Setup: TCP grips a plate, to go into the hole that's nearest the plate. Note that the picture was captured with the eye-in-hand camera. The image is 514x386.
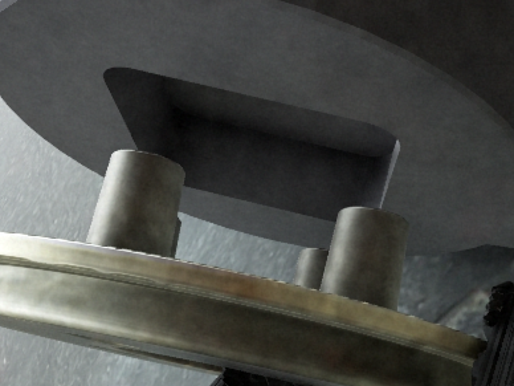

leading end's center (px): x=251, y=215
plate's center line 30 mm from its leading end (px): x=218, y=369
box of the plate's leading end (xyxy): [109, 141, 420, 265]
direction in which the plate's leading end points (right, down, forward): [0.20, -0.97, 0.15]
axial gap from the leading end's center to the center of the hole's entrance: 13.4 mm
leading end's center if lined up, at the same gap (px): x=238, y=220
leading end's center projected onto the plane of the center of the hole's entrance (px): x=269, y=151

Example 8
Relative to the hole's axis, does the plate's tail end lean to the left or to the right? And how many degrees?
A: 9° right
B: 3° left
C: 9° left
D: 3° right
D

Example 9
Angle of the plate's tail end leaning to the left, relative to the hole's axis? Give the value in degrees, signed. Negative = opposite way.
-3

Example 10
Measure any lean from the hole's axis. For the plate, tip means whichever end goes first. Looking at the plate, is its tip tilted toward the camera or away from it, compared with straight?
toward

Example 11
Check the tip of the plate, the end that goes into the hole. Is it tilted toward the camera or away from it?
Toward the camera

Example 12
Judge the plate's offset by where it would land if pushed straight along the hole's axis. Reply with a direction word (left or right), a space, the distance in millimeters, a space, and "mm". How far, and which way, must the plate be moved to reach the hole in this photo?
left 2.2 mm

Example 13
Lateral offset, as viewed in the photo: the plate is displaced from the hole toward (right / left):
Right

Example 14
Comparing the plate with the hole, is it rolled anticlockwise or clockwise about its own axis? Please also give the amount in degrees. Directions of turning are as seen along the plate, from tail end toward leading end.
clockwise, 11°

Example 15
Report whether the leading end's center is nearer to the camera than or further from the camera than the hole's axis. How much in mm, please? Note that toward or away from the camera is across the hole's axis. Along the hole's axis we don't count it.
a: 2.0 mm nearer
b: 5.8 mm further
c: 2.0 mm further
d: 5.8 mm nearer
d

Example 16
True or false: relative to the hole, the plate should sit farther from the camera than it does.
True
